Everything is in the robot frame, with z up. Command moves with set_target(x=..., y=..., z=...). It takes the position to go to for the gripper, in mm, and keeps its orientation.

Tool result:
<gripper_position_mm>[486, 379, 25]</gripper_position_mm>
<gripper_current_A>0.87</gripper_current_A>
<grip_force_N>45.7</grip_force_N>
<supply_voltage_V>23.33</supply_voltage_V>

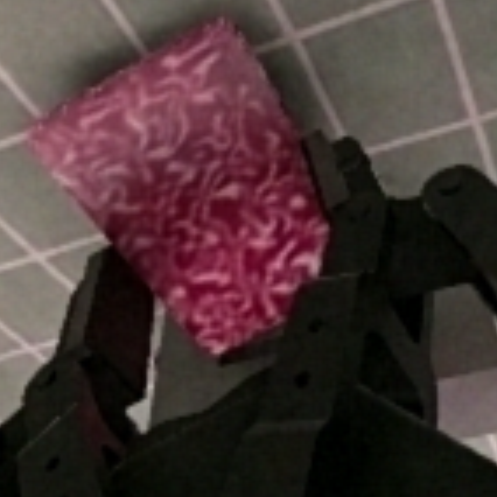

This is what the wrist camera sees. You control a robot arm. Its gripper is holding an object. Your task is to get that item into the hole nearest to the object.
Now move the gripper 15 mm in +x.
set_target(x=501, y=379, z=25)
